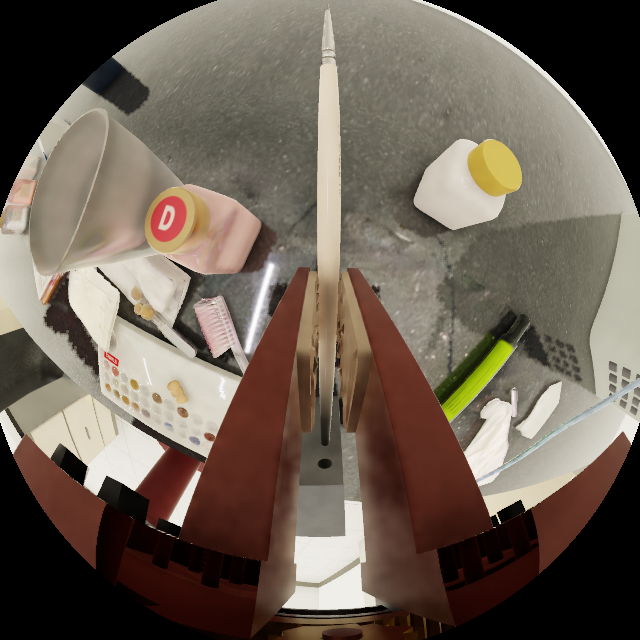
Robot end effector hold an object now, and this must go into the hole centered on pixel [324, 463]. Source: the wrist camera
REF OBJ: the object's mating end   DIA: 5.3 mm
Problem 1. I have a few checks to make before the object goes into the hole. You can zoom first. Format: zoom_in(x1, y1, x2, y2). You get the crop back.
zoom_in(280, 390, 380, 490)
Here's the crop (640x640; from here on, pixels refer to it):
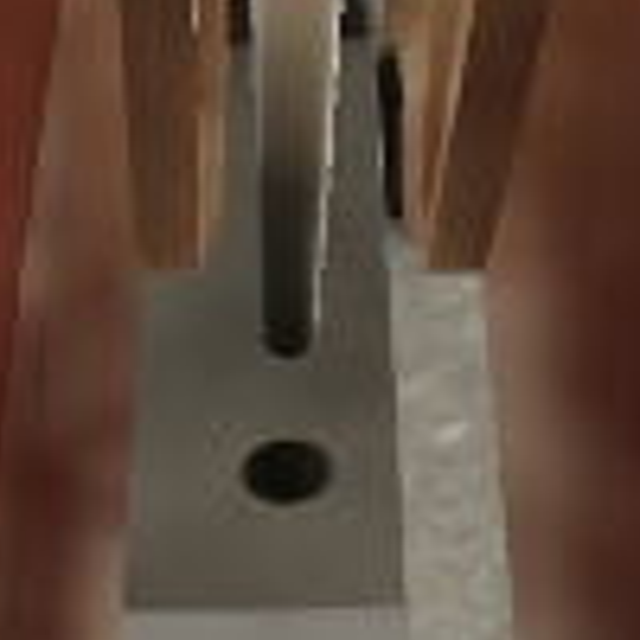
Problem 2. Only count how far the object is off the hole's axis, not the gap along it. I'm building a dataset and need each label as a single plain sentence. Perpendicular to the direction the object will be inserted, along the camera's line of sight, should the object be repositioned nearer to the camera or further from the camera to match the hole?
It should be repositioned nearer to the camera.
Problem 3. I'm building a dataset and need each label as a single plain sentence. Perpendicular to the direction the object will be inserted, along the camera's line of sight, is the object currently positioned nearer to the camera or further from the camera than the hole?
It is positioned further from the camera.
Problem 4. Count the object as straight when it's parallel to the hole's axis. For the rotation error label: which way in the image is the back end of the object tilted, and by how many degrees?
Right, 4°
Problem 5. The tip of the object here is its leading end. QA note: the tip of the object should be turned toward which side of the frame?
Right
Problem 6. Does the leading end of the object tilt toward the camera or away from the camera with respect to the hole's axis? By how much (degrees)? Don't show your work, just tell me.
Away, 14 degrees
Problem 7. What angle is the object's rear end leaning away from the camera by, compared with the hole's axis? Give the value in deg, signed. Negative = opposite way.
-14
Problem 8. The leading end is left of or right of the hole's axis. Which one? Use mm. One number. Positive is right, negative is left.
1.0
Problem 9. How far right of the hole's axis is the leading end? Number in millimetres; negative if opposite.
1.0
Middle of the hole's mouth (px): [287, 470]
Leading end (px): [287, 346]
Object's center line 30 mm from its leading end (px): [294, 84]
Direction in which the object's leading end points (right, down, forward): [0.00, 0.91, 0.42]
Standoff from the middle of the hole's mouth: 4.7 mm
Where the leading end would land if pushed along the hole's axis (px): [292, 388]
